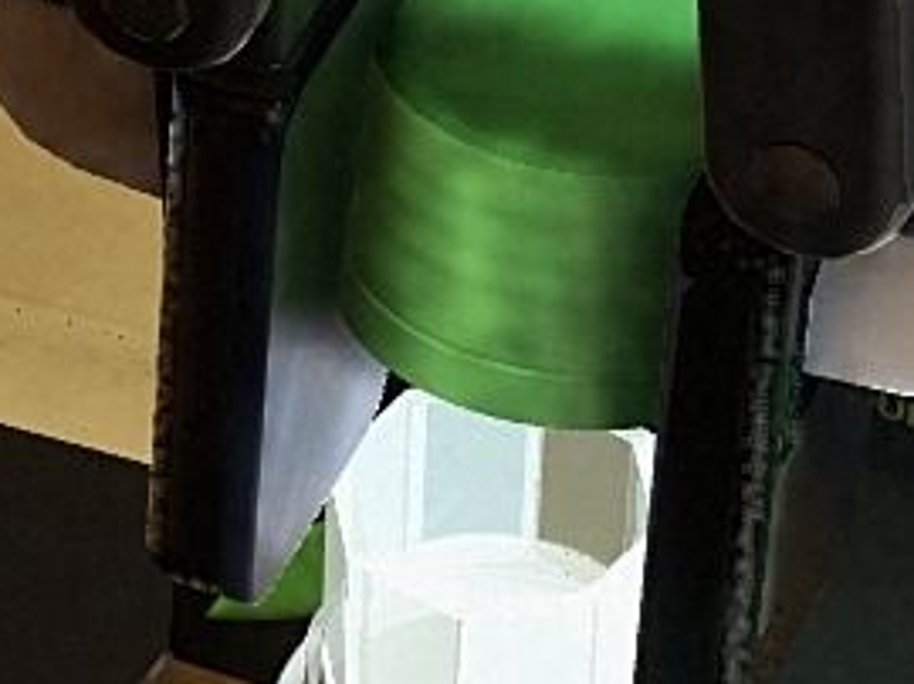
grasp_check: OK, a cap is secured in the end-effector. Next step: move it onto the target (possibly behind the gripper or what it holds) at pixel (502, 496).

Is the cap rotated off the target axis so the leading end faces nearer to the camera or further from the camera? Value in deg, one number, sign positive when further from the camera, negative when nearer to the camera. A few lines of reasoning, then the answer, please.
If it were straight, the cap would be seen about 47° from end-on
It's seen about 57° from end-on
Its top leans 57 - 47 = 10° further from the camera, so its leading end points nearer to the camera
Answer: -10
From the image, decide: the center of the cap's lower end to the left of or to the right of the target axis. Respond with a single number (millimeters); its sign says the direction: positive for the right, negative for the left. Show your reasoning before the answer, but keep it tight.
Leading end at (559, 303), target at (502, 496)
Gap along the axis ≈ 14.7 mm
Pushed straight on, it lands at (549, 487)
Its miss has a component of 45.5 px to the right
Scale that way ≈ 17.22 px/mm
Offset = 45.5 / 17.22 = 2.6 mm
Answer: +2.6
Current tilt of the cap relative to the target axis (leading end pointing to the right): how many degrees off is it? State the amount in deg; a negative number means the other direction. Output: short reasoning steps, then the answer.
Leading end at (559, 303)
10 mm back along its center line: (579, 156)
If it were straight, that would be at (566, 174)
The difference has a component of 11.9 px to the right
At about 17.77 px/mm, that's 11.9 / 17.77 = 0.7 mm
Its top leans asin(0.7 / 10) = 4° that way, so its leading end points to the left
Answer: -4
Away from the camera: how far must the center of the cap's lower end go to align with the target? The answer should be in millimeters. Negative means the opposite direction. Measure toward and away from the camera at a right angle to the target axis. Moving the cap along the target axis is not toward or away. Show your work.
Leading end at (559, 303), target at (502, 496)
Gap along the axis ≈ 14.7 mm
Pushed straight on, it lands at (549, 487)
Its miss has a component of 11.9 px further from the camera
Scale that way ≈ 12.07 px/mm
Offset = 11.9 / 12.07 = 1.0 mm
Answer: -1.0
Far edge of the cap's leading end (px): (562, 181)
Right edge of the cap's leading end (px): (784, 328)
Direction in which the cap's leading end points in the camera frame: [-0.10, 0.81, 0.58]
